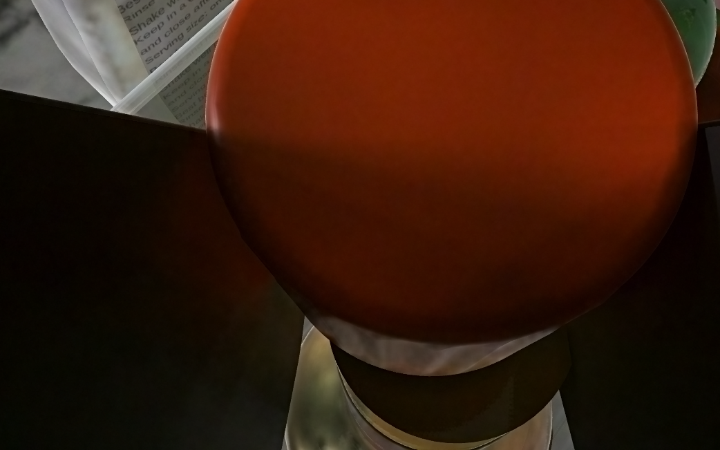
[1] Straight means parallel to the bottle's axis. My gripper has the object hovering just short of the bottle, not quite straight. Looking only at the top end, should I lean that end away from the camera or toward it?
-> Away from the camera.

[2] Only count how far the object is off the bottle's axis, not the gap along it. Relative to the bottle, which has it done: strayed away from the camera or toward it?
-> away

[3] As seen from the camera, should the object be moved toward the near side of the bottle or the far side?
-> near

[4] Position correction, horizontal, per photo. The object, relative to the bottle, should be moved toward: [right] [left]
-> Right

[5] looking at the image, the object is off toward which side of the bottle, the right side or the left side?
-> the left side
